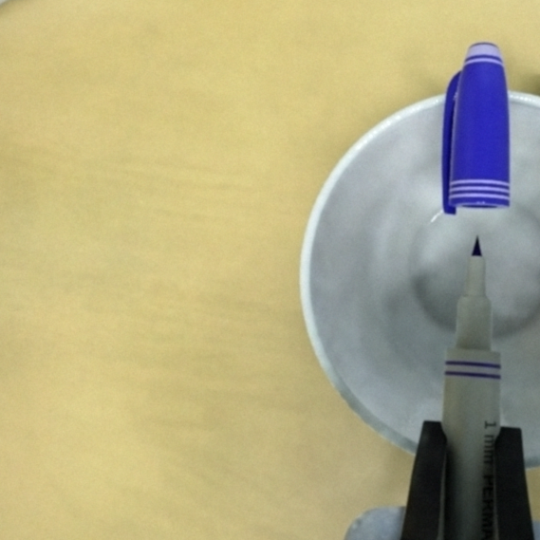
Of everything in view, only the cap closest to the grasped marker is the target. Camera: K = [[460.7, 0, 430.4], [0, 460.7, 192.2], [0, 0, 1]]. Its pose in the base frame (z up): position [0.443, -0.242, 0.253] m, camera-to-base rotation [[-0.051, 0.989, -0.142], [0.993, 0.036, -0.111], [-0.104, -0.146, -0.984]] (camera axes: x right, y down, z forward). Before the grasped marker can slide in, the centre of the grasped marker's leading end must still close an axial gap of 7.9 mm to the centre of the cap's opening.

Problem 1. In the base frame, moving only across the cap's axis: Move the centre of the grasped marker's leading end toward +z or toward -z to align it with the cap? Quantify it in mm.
Can't tell exactly from this view: probably between 2.0 mm -z and 12.0 mm +z. A closer look or another angle would help.
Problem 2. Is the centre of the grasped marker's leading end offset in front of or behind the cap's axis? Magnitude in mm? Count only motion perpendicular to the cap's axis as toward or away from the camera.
Can't tell exactly from this view: somewhere between 4.0 mm behind and 18.0 mm behind. I'd look again from closer, or from another side.
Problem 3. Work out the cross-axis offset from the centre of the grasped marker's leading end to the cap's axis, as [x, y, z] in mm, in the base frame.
[0.1, 0.4, 6.3]
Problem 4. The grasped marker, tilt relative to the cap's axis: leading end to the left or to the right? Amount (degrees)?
0 deg
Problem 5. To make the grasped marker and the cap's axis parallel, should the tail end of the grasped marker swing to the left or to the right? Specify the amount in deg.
0 deg
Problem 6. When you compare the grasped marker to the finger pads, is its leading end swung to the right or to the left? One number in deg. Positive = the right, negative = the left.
0
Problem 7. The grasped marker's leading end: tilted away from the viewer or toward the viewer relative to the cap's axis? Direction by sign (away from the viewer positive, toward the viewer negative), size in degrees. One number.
+16
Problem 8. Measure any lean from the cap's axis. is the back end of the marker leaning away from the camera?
no
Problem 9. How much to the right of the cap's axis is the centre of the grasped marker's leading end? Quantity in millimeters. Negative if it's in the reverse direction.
-0.3
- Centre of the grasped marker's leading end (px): (477, 233)
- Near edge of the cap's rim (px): (479, 204)
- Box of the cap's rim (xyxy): [460, 204, 497, 208]
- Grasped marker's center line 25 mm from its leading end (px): (474, 315)
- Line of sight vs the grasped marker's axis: 72 deg
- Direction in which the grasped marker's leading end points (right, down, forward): [0.07, -0.92, 0.38]
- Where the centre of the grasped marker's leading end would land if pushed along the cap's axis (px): (478, 208)
